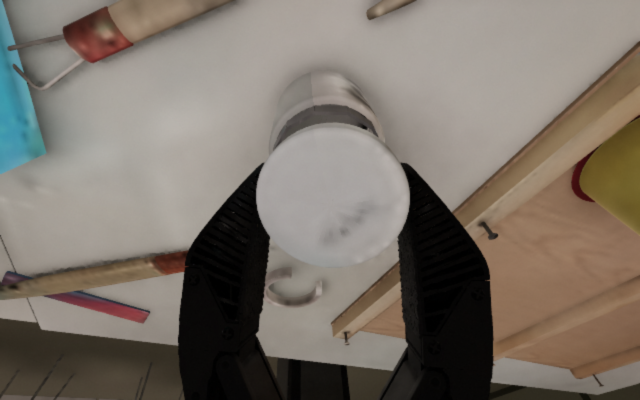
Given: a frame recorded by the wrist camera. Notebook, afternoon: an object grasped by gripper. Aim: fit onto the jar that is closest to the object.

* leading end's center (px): (332, 195)
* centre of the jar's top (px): (328, 165)
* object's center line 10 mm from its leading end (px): (330, 205)
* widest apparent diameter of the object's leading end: 143 px
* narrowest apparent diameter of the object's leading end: 131 px
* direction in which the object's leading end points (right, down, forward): [0.09, -0.41, 0.91]
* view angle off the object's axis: 23 degrees
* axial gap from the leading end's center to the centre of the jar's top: 20.1 mm
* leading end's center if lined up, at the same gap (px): (332, 191)
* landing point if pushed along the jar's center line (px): (328, 169)

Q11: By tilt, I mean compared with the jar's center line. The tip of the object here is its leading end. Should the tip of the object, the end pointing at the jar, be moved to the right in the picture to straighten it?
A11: No

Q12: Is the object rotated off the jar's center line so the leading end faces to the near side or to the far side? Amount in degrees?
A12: far side, 17 degrees

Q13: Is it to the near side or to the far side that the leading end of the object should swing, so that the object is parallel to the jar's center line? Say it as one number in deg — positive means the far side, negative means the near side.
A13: -17

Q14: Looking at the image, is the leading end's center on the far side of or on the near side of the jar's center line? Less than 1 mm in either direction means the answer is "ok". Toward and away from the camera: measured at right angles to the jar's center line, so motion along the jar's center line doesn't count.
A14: far side

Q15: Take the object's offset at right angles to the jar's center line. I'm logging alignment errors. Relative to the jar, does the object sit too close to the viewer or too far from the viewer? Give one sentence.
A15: It sits too far from the viewer.
